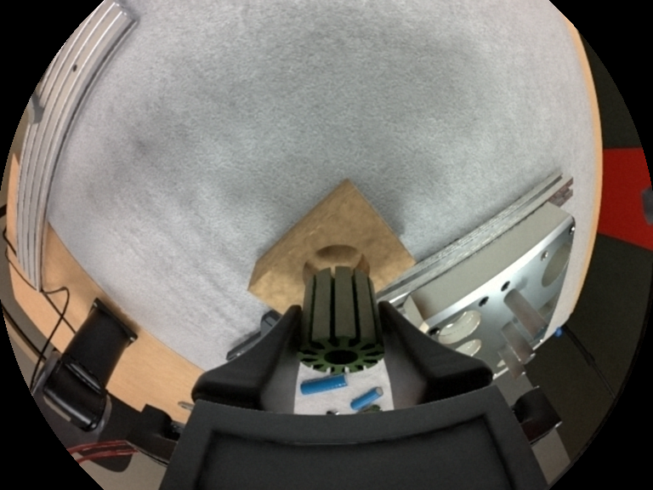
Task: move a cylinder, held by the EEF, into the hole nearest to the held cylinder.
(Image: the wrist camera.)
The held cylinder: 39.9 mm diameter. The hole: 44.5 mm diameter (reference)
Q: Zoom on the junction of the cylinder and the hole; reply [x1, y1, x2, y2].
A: [230, 200, 420, 390]
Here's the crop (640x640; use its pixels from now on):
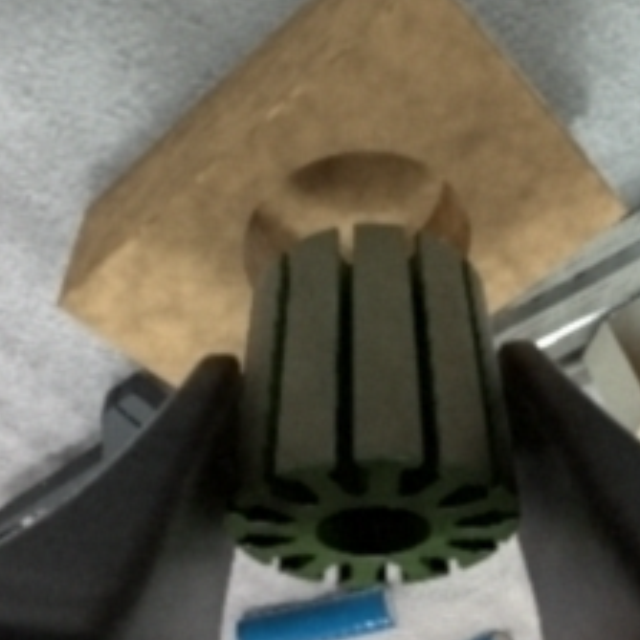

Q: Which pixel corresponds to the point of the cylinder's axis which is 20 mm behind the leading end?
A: (371, 403)

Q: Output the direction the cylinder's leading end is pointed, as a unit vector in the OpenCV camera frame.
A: [0.02, -0.57, 0.82]

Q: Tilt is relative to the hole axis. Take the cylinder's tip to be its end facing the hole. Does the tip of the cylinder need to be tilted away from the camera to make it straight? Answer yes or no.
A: yes

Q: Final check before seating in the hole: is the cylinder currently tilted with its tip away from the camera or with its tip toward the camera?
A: It is tilted with its tip 4.6° toward the camera.

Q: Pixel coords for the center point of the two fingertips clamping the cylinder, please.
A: (370, 395)

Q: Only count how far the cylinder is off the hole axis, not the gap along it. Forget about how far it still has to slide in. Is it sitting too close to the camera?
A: Yes

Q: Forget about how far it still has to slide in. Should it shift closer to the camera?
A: No

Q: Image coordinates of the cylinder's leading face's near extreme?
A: (349, 222)

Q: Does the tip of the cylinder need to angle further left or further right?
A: Further left

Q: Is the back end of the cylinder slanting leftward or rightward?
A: It slants leftward.

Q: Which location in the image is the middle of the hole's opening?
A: (358, 252)

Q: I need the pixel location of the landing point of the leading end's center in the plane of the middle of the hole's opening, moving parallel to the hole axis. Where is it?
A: (355, 244)

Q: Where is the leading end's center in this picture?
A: (368, 309)

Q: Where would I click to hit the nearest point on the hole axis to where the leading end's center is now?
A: (371, 317)

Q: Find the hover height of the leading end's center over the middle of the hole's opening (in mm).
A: 19
